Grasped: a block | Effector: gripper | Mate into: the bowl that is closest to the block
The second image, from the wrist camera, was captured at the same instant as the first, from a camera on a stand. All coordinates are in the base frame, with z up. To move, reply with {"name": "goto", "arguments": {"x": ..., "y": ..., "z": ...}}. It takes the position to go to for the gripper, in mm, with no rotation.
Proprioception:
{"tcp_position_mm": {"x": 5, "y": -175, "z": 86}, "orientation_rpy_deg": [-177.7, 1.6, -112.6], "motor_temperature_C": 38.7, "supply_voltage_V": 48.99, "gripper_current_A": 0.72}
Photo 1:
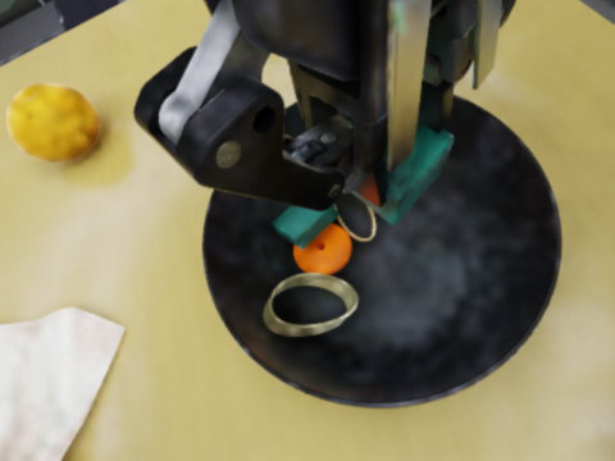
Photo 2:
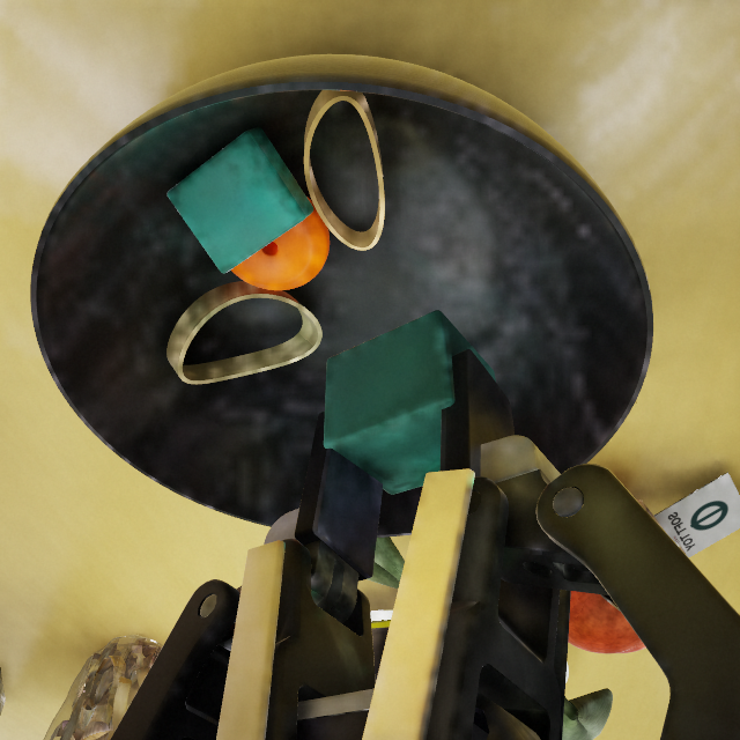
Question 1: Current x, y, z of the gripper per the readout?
{"x": 5, "y": -175, "z": 86}

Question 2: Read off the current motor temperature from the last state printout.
38.7 C
